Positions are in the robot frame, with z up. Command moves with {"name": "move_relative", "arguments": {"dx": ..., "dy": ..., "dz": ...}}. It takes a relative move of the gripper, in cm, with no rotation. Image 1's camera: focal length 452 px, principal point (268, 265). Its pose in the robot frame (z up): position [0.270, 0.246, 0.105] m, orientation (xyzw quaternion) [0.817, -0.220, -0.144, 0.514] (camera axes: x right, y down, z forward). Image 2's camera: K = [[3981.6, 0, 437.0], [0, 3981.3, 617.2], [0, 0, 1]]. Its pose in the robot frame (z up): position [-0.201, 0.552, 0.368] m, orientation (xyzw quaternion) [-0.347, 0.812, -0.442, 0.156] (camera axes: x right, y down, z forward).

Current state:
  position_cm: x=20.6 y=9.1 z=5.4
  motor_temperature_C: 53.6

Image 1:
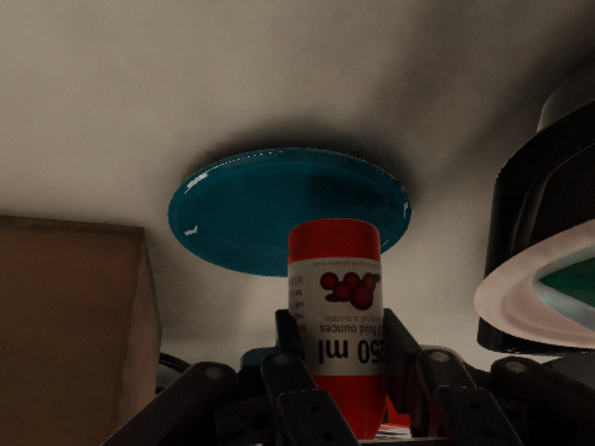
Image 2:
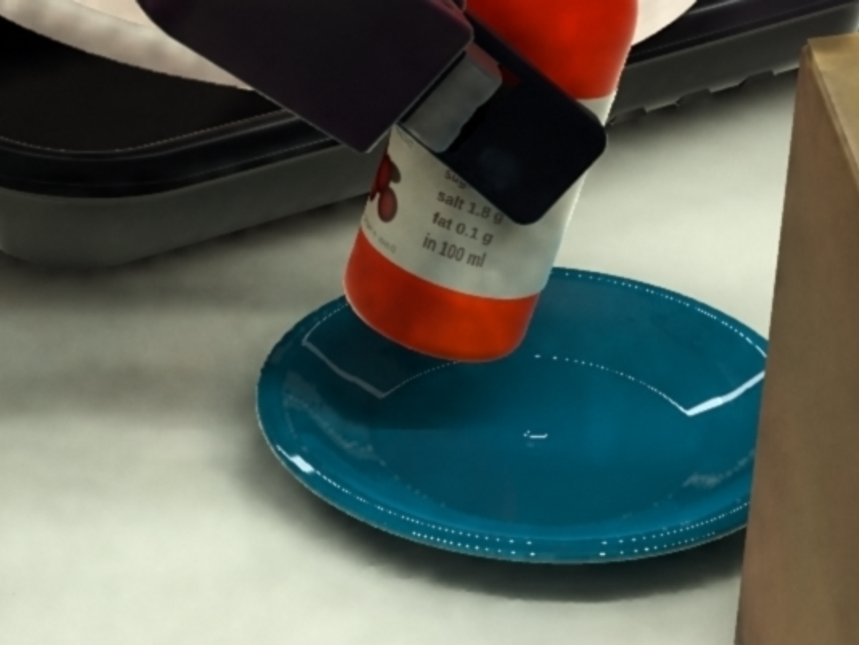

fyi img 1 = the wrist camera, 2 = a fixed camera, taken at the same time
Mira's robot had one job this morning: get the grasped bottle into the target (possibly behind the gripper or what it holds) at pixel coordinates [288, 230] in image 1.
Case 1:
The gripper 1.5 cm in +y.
{"name": "move_relative", "arguments": {"dx": 0.0, "dy": 1.5, "dz": 0.0}}
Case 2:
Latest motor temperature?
53.6 C
